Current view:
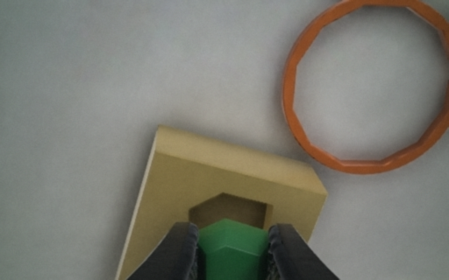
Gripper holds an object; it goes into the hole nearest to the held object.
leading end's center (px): (231, 245)
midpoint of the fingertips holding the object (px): (232, 256)
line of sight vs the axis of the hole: 30°
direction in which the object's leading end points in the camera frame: [0.01, -0.18, 0.98]
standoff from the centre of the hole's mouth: 7.9 mm
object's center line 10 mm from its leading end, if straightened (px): (235, 268)
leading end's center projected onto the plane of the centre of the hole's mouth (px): (228, 229)
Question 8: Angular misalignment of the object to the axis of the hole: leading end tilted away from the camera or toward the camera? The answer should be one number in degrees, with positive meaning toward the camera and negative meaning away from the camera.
-10
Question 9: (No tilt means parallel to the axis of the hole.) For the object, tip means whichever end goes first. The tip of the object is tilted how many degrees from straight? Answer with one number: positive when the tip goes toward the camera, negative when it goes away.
-10°
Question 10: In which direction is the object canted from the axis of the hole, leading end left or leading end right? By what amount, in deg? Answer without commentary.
4° right
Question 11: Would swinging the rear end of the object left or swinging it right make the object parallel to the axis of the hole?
right
